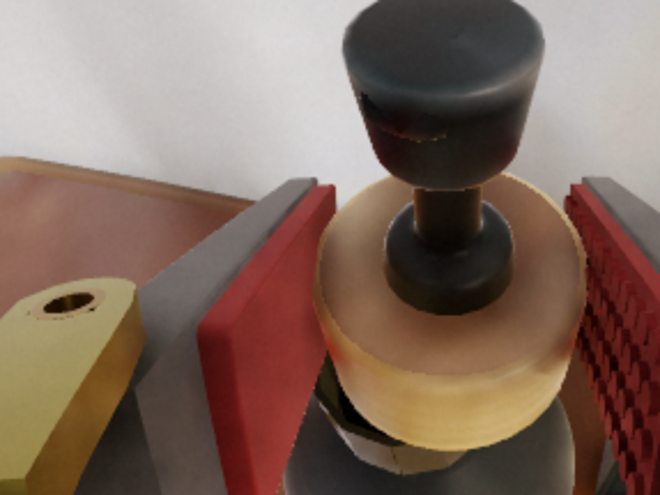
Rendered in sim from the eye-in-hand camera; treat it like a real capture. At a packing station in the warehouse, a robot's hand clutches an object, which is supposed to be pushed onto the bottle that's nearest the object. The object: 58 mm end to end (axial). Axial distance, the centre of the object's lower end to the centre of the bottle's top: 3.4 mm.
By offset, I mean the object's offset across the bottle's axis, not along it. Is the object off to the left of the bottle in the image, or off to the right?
It's off to the right.
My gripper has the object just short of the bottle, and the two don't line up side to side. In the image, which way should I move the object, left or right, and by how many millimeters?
Left, 8.1 mm
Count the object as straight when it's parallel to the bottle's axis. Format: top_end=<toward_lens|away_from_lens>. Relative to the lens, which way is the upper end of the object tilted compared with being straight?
top_end=away_from_lens
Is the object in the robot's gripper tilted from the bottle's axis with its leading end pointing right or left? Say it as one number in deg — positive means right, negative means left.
-2
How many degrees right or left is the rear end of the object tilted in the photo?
2° right.
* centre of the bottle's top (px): (402,353)
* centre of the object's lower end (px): (451,343)
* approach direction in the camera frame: [0.04, 0.39, 0.92]
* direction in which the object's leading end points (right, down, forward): [0.02, 0.47, 0.88]
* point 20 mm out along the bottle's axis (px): (388,294)
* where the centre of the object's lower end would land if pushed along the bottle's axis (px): (452,351)
